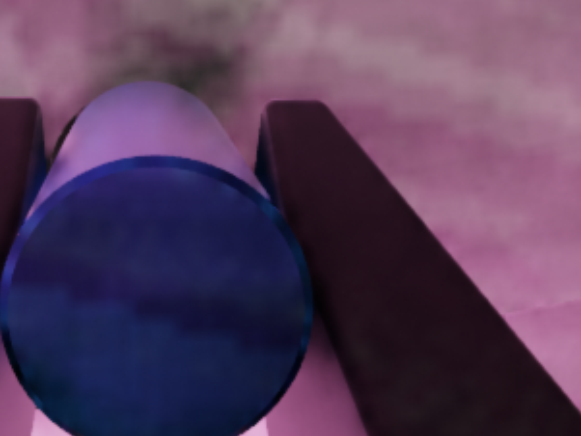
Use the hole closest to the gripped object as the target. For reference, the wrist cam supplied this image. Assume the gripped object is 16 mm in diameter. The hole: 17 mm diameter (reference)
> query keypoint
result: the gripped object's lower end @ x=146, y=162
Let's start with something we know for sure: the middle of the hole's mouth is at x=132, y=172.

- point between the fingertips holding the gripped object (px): x=137, y=151
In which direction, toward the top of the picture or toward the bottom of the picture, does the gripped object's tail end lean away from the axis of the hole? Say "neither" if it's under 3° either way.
up
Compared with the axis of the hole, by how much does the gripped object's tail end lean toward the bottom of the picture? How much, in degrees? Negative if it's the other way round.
-4
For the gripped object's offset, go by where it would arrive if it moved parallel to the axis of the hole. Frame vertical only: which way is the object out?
Toward the top
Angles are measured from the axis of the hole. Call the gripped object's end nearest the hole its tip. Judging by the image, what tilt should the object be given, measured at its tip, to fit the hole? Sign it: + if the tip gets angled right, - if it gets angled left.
-15°
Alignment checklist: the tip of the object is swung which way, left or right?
right
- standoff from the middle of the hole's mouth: 6.8 mm
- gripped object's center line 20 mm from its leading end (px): x=149, y=202
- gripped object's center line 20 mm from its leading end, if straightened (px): x=216, y=217
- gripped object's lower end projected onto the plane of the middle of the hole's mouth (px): x=128, y=148
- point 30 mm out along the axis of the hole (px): x=234, y=259
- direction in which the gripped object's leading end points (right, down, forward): [0.00, -0.14, 0.99]
